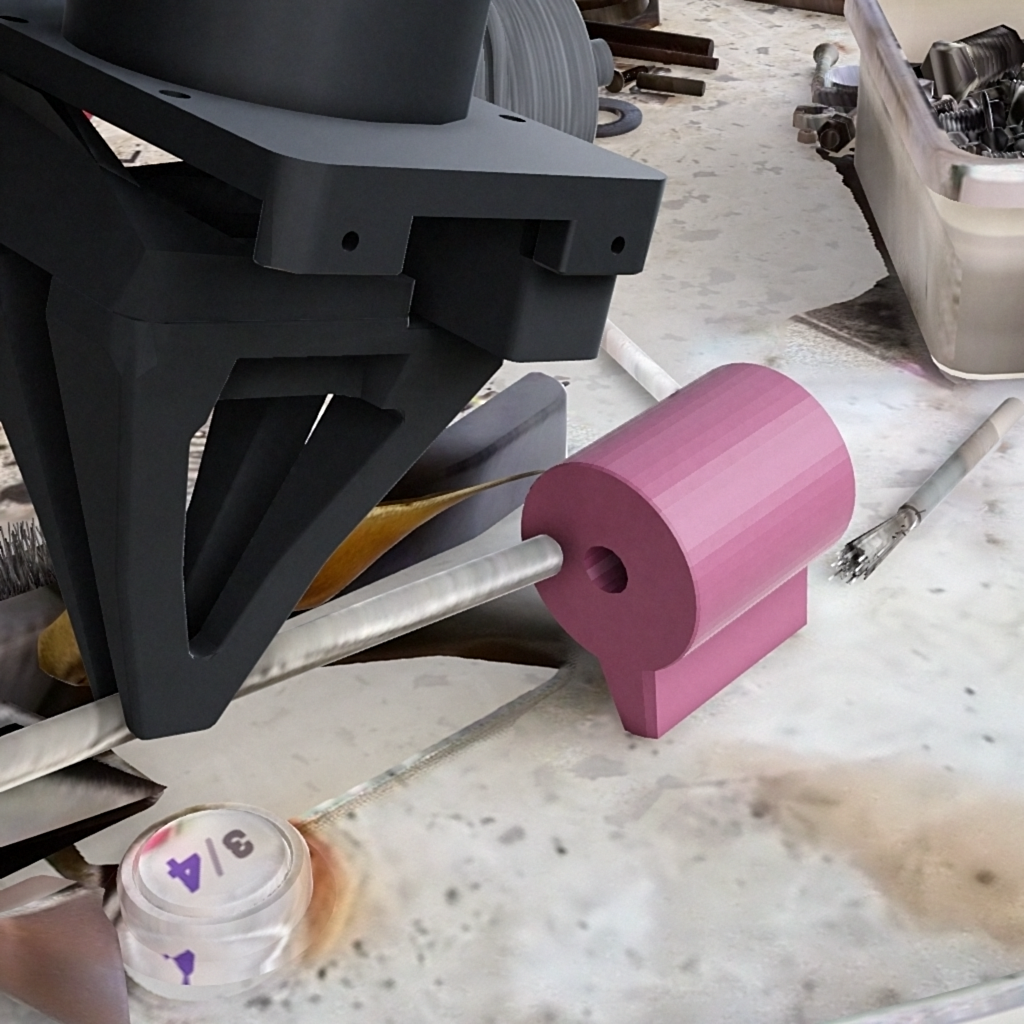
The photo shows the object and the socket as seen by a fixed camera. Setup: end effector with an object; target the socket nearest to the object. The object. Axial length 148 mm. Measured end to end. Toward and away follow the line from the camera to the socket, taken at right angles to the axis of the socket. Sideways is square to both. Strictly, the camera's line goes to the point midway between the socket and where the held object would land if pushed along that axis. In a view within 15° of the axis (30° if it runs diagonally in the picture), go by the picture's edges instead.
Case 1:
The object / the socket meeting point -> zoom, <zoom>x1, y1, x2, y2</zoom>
<zoom>430, 420, 690, 680</zoom>
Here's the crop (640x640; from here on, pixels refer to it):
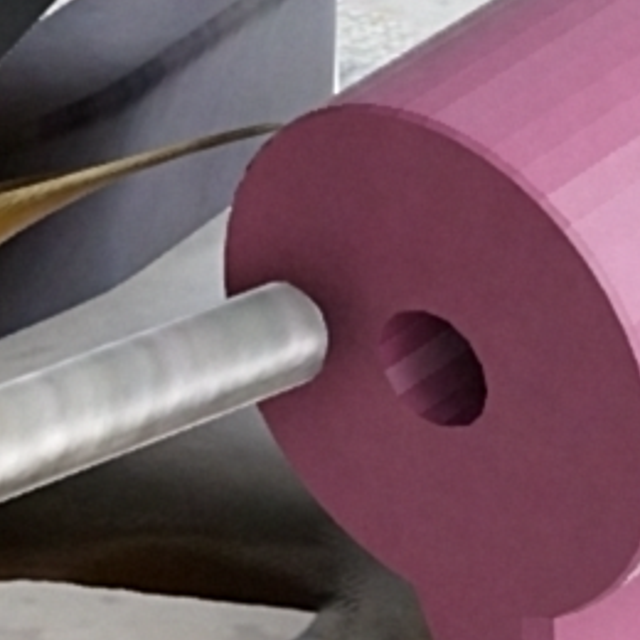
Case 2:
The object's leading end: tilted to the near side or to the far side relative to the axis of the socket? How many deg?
Near side, 2°
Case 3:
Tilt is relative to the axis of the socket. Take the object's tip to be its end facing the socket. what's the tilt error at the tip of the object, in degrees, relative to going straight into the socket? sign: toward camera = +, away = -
+2°
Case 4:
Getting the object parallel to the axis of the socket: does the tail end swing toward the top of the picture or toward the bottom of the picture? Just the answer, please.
Down
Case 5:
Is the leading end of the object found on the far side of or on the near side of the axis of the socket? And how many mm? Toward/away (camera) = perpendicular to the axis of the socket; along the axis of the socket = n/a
Far side, 5 mm
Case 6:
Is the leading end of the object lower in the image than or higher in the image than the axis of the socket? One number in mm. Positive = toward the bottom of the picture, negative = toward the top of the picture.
-8
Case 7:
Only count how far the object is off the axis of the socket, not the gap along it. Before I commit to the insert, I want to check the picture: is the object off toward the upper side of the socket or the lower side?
It's off toward the upper side in the picture.
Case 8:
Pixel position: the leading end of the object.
[304, 326]
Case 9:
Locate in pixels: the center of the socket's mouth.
[432, 368]
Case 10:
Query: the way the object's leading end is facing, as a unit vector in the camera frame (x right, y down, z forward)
[0.77, -0.27, 0.57]
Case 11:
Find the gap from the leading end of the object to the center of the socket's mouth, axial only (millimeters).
3 mm
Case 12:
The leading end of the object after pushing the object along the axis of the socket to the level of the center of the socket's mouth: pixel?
[335, 306]
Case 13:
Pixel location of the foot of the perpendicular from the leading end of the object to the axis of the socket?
[401, 389]
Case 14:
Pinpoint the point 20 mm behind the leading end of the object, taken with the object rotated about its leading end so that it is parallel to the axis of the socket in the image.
[117, 447]
